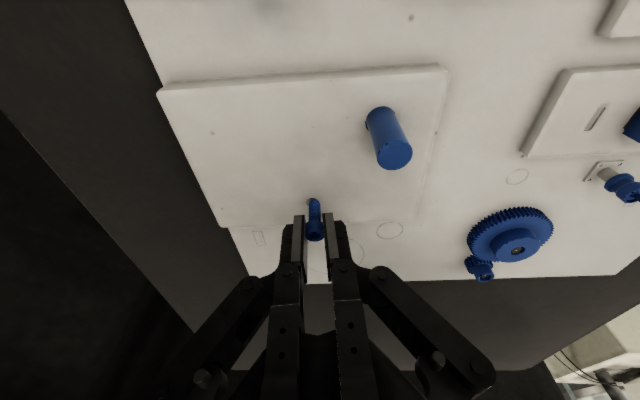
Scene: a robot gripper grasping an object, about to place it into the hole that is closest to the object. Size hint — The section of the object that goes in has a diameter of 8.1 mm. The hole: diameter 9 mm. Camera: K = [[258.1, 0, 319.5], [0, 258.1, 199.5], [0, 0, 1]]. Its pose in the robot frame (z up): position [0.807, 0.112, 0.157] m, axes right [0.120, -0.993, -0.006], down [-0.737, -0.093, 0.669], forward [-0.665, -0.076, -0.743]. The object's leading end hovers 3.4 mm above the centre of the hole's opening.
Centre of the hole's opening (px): [312, 202]
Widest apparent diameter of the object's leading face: 12 px
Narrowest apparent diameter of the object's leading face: 8 px
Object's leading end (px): [314, 203]

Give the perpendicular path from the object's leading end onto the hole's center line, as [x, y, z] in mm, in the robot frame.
[-2.3, 1.5, 0.0]
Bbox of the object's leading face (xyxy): [308, 199, 320, 207]
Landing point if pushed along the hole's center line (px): [314, 200]
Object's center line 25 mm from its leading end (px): [314, 231]

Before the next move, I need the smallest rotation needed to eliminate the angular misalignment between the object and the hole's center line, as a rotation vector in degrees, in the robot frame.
[-2, 2, 0]
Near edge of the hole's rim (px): [312, 198]

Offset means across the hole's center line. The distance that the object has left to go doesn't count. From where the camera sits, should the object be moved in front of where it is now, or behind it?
behind

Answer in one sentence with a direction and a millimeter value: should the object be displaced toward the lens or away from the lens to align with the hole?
It should be displaced 2.2 mm away from the lens.

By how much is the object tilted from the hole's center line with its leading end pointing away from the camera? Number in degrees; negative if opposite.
-2
